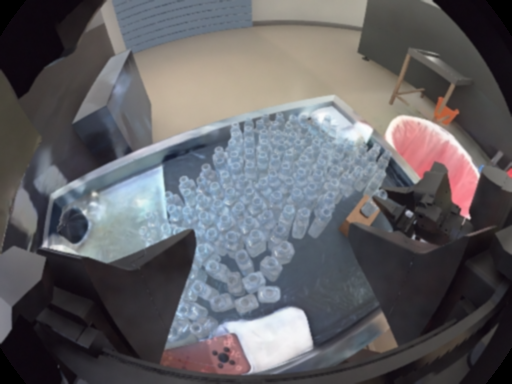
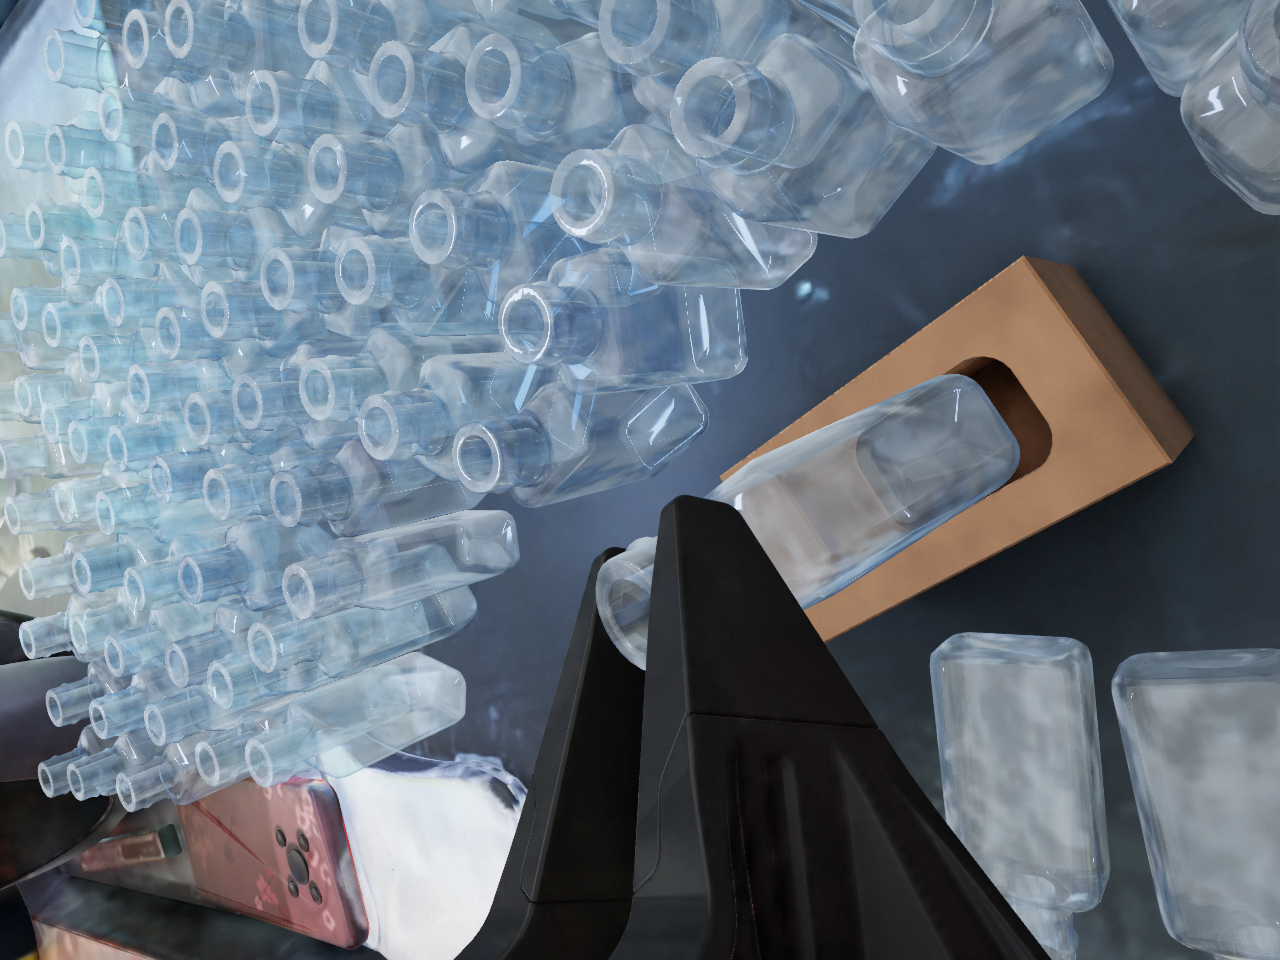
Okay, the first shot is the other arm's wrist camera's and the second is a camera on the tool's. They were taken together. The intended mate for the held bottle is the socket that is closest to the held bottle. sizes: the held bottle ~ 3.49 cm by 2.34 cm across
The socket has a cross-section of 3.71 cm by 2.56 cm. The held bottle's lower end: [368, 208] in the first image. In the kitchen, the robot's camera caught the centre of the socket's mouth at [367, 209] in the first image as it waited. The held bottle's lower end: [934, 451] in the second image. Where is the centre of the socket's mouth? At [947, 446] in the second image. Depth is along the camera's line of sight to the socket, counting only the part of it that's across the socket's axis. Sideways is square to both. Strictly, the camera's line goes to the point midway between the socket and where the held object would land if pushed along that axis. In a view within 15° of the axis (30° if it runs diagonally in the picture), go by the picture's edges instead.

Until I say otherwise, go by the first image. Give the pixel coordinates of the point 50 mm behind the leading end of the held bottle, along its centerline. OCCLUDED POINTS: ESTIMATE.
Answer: [376, 200]
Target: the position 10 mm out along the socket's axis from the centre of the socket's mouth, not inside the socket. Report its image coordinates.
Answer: [369, 207]
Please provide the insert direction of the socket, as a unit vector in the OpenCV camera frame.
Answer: [0.03, 0.55, 0.84]
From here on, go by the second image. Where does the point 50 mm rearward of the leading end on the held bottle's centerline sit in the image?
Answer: [774, 540]
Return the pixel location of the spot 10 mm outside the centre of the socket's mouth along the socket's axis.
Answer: [931, 452]
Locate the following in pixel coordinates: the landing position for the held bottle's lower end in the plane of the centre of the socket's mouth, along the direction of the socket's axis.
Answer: [945, 447]
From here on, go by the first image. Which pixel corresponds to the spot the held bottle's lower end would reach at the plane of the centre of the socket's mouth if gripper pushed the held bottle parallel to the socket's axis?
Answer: [367, 210]
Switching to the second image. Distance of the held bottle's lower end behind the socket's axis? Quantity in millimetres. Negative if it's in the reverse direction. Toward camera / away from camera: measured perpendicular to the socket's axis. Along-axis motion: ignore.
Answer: +0.4
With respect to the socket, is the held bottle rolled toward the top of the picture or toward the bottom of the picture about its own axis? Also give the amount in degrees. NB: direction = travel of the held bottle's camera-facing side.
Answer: Down, 1°
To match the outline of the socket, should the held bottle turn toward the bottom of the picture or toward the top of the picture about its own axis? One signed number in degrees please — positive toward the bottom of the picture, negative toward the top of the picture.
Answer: -1
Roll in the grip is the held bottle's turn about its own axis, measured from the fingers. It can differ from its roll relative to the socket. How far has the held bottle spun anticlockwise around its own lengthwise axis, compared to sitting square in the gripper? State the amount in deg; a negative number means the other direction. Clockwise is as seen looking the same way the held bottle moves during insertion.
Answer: +1
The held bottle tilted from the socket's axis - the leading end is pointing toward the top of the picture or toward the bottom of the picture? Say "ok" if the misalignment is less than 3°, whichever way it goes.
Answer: Up
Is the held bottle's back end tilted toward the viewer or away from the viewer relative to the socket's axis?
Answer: Away
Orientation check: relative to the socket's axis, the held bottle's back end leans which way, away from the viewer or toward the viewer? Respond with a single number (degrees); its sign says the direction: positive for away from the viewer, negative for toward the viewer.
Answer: +15
